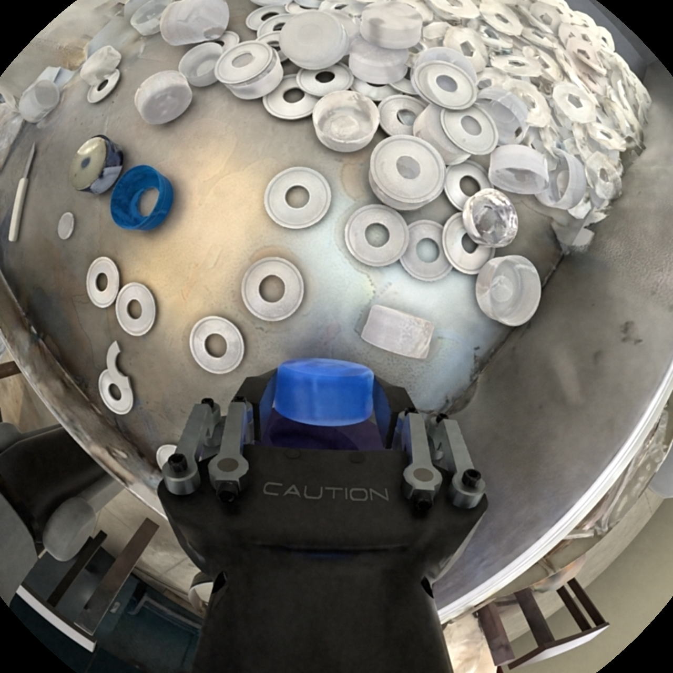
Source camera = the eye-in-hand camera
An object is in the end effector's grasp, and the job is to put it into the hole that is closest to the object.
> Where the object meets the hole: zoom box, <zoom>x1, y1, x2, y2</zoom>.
<zoom>200, 360, 390, 550</zoom>
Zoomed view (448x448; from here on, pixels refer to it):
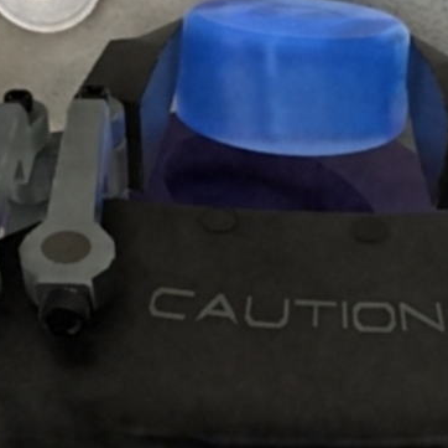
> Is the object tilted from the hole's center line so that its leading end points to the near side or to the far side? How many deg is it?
Near side, 3 deg
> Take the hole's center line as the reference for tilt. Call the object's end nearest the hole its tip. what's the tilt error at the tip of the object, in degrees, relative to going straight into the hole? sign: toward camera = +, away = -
+3°
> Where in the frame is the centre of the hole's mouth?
[273, 195]
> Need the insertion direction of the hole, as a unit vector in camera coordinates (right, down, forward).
[-0.35, 0.92, 0.17]
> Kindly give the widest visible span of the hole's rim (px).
230 px
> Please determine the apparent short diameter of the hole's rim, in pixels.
115 px
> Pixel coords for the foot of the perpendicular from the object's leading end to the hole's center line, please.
[304, 120]
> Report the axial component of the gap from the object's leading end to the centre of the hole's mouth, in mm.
23.6 mm
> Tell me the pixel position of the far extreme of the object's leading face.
[305, 79]
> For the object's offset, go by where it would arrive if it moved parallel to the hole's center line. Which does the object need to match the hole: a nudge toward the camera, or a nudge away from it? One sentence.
It needs a nudge toward the camera.
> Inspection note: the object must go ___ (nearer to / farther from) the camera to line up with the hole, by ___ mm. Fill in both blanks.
Nearer to, 2.0 mm
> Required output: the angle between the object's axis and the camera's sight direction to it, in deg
71 deg
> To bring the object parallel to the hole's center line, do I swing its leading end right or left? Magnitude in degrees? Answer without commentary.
Left, 16 deg
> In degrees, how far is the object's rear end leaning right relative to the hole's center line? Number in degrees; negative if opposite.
-16
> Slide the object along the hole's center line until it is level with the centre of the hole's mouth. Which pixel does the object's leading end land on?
[260, 186]
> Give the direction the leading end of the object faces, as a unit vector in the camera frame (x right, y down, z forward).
[-0.08, 0.99, 0.09]
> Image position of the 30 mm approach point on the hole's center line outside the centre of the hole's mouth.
[313, 98]
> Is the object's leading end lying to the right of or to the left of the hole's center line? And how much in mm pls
Left, 4.2 mm
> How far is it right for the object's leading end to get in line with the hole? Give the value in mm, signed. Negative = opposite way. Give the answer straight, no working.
+4.2
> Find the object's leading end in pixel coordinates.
[290, 111]
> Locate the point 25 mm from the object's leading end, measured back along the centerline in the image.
[297, 14]
